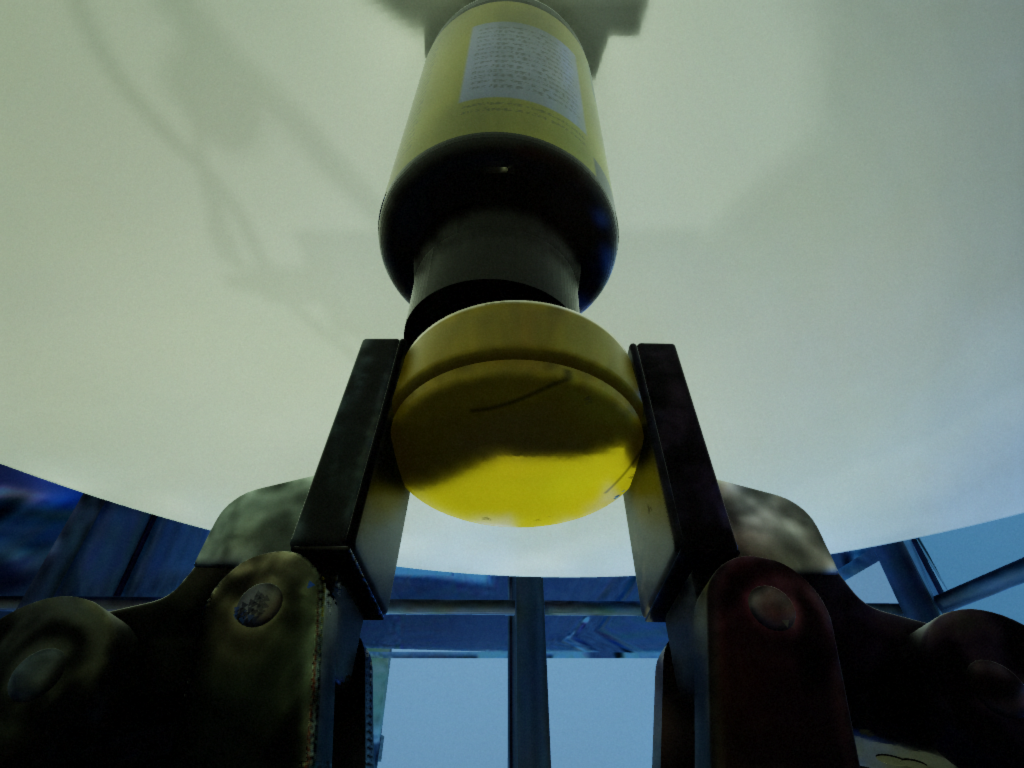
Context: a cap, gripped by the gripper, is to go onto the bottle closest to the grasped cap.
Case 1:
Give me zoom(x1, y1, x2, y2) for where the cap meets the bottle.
zoom(320, 140, 690, 510)
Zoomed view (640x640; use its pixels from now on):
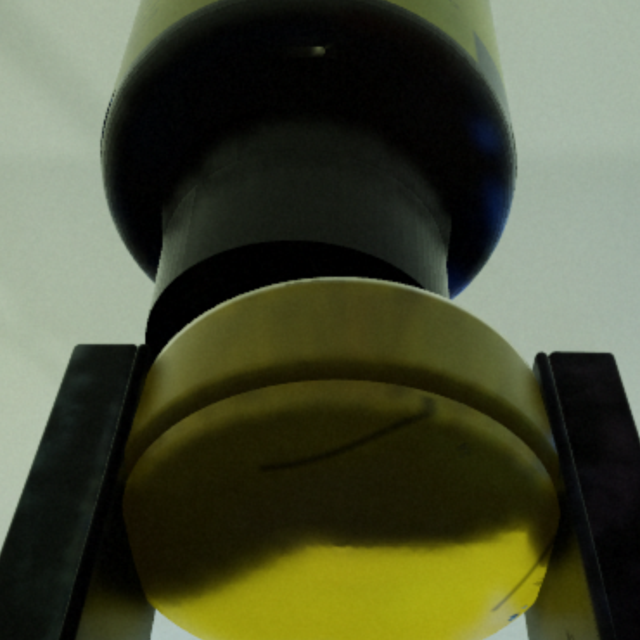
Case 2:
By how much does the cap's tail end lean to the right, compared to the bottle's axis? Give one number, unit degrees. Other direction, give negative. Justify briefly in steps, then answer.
Leading end at [340, 441]
10 mm back along its center line: [339, 520]
If it were straight, that would be at [339, 528]
The difference has a component of 0.7 px to the left
At about 10.87 px/mm, that's 0.7 / 10.87 = 0.1 mm
Its tail end leans asin(0.1 / 10) = 1° that way, so its leading end points to the right
Final answer: -1
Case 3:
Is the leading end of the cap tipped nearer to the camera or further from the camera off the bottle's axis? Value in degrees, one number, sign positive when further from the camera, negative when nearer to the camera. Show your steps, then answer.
If it were straight, the cap would be seen about 54° from end-on
It's seen about 47° from end-on
Its tail end leans 54 - 47 = 7° nearer to the camera, so its leading end points further from the camera
Final answer: 7
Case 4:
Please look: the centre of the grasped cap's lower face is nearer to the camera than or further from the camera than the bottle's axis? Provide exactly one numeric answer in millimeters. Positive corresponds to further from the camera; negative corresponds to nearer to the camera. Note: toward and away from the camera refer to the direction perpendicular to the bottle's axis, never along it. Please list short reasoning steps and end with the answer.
Leading end at [340, 441], bottle at [300, 359]
Gap along the axis ≈ 8.6 mm
Pushed straight on, it lands at [341, 375]
Its miss has a component of 15.3 px further from the camera
Scale that way ≈ 6.33 px/mm
Offset = 15.3 / 6.33 = 2.4 mm
Final answer: 2.4
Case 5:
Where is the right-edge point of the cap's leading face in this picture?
[541, 447]
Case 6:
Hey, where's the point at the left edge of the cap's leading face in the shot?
[139, 434]
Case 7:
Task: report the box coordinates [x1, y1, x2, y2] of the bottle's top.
[144, 239, 453, 449]
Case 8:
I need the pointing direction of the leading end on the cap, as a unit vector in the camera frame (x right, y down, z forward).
[0.02, -0.71, 0.70]
